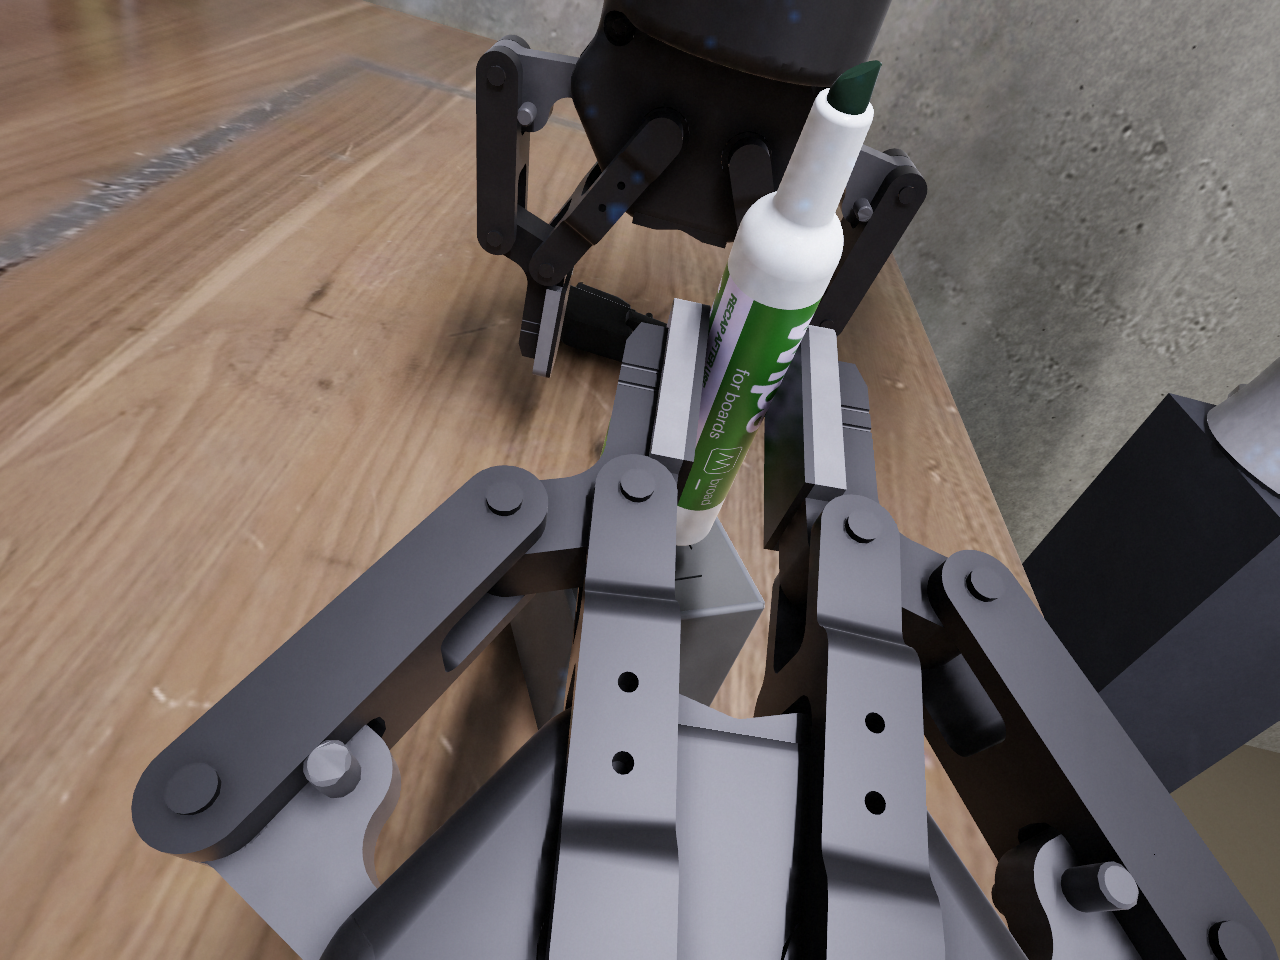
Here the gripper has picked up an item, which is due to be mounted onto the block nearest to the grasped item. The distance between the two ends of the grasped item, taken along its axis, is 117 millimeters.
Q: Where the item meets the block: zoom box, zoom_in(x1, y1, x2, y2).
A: zoom_in(470, 220, 1000, 750)
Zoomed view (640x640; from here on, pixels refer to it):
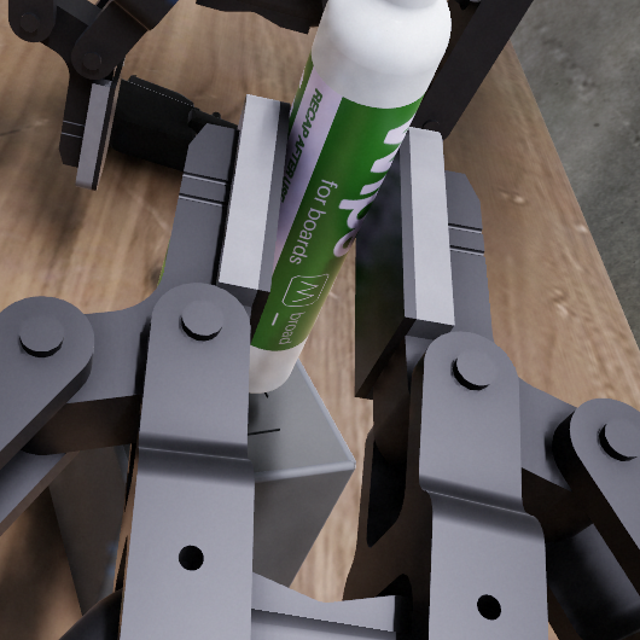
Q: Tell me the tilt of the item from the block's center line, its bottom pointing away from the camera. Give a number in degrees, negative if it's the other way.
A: 18
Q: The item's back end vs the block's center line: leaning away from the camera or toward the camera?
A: Toward
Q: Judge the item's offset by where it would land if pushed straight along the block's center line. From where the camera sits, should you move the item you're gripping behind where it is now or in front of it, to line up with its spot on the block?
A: Behind
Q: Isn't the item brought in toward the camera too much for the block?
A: Yes
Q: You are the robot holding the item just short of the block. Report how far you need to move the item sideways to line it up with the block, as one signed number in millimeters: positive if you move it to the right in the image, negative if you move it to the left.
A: -6.1 mm
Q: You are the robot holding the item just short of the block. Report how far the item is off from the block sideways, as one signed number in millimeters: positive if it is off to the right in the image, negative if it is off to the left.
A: +6.1 mm
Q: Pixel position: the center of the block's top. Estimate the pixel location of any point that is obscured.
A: (209, 387)
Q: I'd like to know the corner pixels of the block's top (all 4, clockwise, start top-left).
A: (69, 314), (270, 304), (360, 466), (130, 498)
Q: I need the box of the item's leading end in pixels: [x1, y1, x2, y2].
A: [209, 319, 292, 394]
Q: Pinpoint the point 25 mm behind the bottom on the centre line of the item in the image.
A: (277, 292)
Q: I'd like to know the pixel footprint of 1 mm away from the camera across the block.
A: 3.0
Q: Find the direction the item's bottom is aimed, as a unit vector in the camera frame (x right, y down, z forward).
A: [-0.15, 0.52, 0.84]
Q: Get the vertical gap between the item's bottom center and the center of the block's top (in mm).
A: 17.0 mm
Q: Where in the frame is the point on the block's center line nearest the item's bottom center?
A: (229, 334)
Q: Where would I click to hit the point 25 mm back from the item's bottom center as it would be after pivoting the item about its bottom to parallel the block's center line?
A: (286, 265)
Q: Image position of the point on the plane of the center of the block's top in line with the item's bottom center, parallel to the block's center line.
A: (230, 409)
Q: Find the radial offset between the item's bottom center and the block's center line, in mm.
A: 7.4 mm
